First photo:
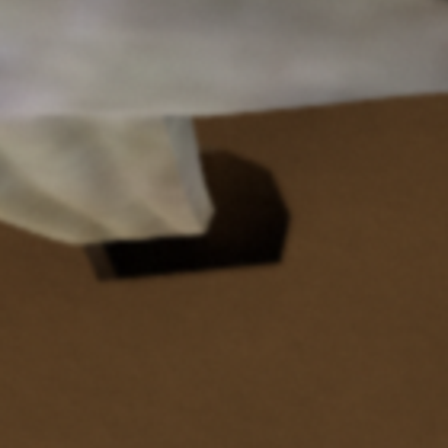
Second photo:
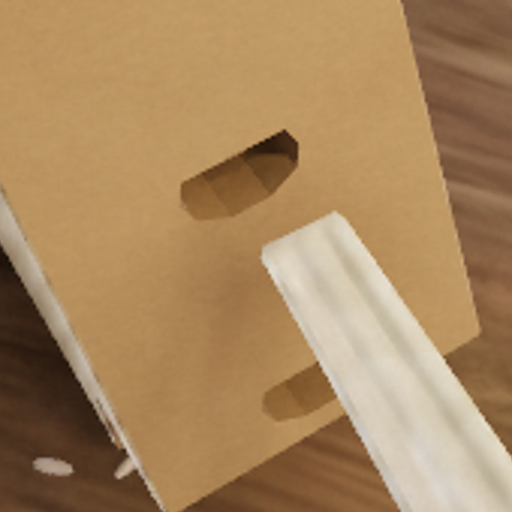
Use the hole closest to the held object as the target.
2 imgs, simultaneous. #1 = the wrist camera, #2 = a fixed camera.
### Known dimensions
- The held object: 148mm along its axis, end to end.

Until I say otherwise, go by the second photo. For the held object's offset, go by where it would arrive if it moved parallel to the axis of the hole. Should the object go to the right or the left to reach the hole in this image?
The left
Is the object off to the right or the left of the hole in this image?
The right
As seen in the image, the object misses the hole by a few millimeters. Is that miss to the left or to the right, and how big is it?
To the right, 2 mm
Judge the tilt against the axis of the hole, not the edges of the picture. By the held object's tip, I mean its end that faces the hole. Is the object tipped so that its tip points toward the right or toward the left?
Its tip points toward the right.
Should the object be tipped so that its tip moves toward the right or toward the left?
Its tip should move toward the left.
